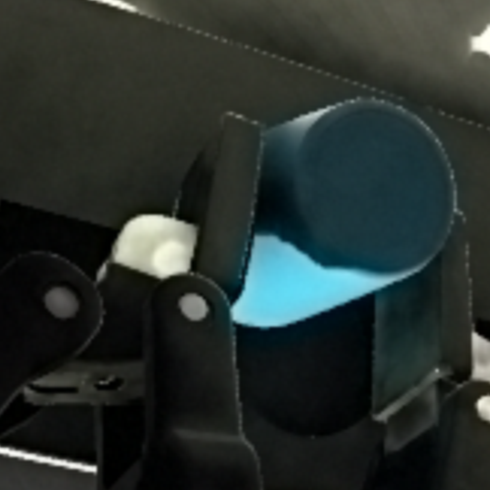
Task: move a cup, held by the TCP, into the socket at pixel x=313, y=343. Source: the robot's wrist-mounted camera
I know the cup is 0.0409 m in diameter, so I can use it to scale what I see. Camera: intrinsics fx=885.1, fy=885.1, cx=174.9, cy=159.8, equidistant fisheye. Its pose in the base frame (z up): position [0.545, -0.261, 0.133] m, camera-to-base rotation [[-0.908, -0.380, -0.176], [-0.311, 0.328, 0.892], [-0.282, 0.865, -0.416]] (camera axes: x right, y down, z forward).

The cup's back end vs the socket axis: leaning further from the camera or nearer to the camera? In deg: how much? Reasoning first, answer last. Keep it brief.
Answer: If it were straight, the cup would be seen about 28° from end-on
It's seen about 22° from end-on
Its back end leans 28 - 22 = 6° nearer to the camera, so its leading end points further from the camera
So: 6 deg nearer
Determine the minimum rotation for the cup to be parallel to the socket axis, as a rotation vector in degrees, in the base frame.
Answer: [8, 0, 0]
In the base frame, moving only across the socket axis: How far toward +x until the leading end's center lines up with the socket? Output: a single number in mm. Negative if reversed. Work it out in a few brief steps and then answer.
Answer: Move toward the bottom of the picture ≈ 26.8 mm, along [-0.68, 0.00, 0.73]
Move further from the camera ≈ 3.0 mm, along [-0.73, 0.00, -0.68]
x: 26.8 × -0.68 + 3.0 × -0.73 = -20.4 mm
So: -20.4
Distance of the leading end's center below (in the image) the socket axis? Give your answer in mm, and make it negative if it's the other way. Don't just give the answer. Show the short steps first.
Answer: Leading end at (262, 232), socket at (313, 343)
Gap along the axis ≈ 6.3 mm
Pushed straight in, it lands at (251, 239)
Its miss has a component of 119.9 px toward the top of the picture
Scale that way ≈ 4.47 px/mm
Offset = 119.9 / 4.47 = 26.8 mm
So: -26.8
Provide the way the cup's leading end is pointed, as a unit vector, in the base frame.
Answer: [-0.01, 0.99, -0.13]
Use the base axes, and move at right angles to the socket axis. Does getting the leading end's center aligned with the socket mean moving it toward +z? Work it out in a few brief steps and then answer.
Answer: Move toward the bottom of the picture ≈ 26.8 mm, along [-0.68, 0.00, 0.73]
Move further from the camera ≈ 3.0 mm, along [-0.73, 0.00, -0.68]
z: 26.8 × 0.73 + 3.0 × -0.68 = 17.5 mm
So: Yes
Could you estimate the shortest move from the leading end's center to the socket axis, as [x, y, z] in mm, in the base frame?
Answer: [-20.5, 0.0, 17.6]
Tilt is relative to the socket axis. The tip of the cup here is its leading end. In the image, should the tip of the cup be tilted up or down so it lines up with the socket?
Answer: down
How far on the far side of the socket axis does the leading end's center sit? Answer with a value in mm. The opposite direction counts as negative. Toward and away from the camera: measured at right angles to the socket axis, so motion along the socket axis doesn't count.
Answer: -3.0
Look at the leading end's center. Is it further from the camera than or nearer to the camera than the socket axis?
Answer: Nearer
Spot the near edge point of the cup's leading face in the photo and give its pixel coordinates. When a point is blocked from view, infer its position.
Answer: (179, 267)
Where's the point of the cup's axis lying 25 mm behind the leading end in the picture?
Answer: (309, 214)
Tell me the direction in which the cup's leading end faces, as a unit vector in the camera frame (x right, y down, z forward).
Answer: [-0.26, 0.21, 0.94]
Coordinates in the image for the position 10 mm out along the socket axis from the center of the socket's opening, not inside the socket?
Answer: (334, 336)
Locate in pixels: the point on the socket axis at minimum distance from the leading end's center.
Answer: (326, 339)
